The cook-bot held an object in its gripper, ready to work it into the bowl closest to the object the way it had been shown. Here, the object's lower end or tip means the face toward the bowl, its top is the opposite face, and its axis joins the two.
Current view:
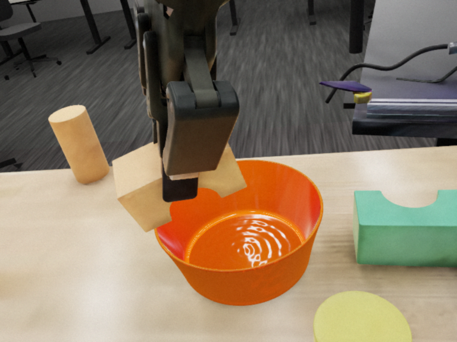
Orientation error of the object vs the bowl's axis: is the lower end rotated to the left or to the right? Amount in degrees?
right, 10°

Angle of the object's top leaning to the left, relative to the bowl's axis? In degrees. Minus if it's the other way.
10

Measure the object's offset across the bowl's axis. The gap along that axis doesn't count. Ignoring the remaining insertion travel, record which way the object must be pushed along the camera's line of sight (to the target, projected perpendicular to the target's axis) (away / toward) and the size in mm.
Toward, 11.0 mm

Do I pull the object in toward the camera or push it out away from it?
Pull it in toward the camera, 11.0 mm.

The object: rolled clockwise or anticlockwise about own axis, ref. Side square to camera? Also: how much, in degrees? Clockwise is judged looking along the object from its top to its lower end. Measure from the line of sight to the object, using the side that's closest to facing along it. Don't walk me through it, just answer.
clockwise, 8°

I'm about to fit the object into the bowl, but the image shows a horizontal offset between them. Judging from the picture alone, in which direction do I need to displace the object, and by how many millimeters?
Right, 29.8 mm.

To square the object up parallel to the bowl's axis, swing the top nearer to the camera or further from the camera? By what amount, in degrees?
further, 10°

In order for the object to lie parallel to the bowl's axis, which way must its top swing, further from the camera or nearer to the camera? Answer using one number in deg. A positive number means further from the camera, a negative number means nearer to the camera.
10
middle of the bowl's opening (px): [236, 206]
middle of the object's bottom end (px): [190, 191]
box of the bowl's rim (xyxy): [157, 160, 320, 269]
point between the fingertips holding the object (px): [175, 180]
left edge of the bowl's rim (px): [156, 224]
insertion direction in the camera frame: [0.15, 0.82, 0.56]
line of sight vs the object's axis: 46°
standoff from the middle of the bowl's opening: 13.5 mm
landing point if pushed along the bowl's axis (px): [194, 205]
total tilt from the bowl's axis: 15°
